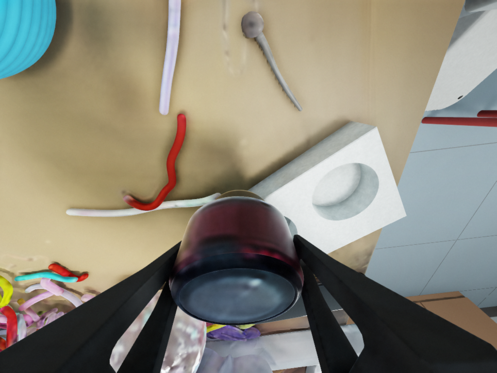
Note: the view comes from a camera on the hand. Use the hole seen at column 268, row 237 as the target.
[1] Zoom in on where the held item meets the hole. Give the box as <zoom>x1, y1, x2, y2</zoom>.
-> <zoom>120, 63, 430, 373</zoom>
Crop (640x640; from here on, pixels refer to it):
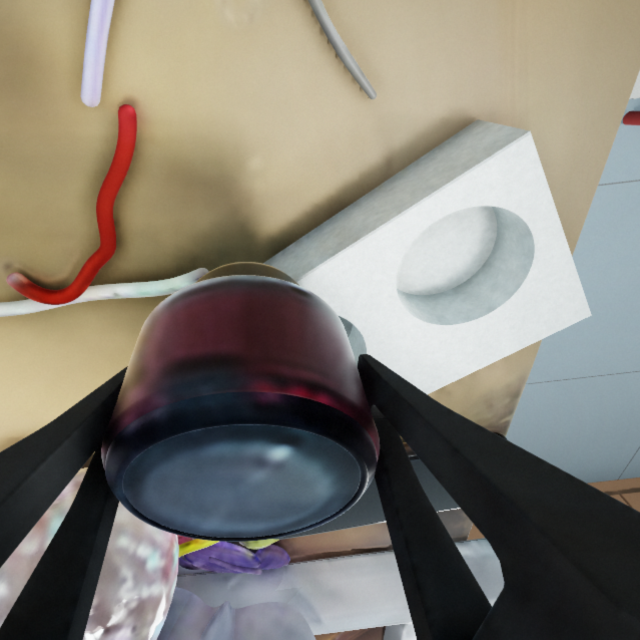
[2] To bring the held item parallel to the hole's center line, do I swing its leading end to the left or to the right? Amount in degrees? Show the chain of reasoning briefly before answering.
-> Leading end at (247, 308)
50 mm back along its center line: (247, 430)
If it were straight, that would be at (248, 421)
The difference has a component of 2.9 px to the left
At about 3.68 px/mm, that's 2.9 / 3.68 = 0.8 mm
Its rear end leans asin(0.8 / 50) = 1° that way, so its leading end points to the right
Answer: 1° left
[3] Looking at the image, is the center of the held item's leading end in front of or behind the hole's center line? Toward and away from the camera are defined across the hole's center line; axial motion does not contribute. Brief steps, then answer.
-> Leading end at (247, 308), hole at (306, 359)
Gap along the axis ≈ 3.8 mm
Pushed straight in, it lands at (247, 302)
Its miss has a component of 63.6 px toward the viewer
Scale that way ≈ 1.8 px/mm
Offset = 63.6 / 1.8 = 35.3 mm
Answer: In front
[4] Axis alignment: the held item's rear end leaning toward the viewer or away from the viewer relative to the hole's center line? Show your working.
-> Leading end at (247, 308)
50 mm back along its center line: (247, 430)
If it were straight, that would be at (248, 421)
The difference has a component of 9.1 px away from the viewer
At about 2.4 px/mm, that's 9.1 / 2.4 = 3.8 mm
Its rear end leans asin(3.8 / 50) = 4° that way, so its leading end points toward the viewer
Answer: Away
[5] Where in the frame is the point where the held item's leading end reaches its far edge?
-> (254, 348)
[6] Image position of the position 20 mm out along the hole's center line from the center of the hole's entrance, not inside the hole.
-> (314, 396)
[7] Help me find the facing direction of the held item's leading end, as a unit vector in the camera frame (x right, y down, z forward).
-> [-0.04, -0.54, 0.84]
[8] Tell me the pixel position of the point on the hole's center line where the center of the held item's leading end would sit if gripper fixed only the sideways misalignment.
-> (308, 365)
